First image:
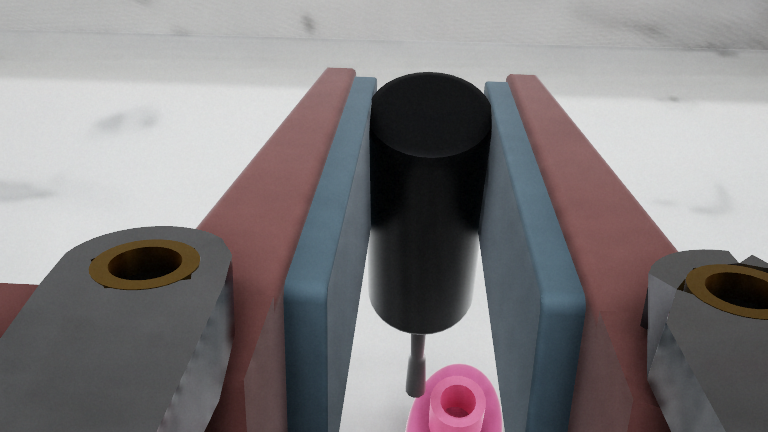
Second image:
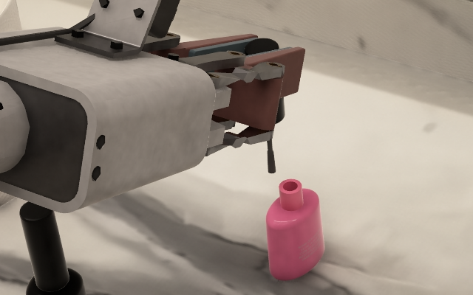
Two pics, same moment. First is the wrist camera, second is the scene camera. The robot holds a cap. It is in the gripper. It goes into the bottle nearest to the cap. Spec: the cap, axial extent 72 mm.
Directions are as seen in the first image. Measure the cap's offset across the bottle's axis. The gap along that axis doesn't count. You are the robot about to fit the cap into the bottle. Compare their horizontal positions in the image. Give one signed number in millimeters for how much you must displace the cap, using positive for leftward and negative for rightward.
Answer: -8.5 mm
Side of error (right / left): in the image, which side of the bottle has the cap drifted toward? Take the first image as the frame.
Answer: Left
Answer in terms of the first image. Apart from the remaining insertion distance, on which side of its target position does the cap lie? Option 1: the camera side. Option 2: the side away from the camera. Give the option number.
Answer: 1
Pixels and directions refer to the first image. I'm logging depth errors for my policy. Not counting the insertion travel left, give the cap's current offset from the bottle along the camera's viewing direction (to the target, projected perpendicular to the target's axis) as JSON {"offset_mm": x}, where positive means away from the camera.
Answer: {"offset_mm": -2.1}
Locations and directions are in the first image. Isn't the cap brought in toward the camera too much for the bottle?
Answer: Yes
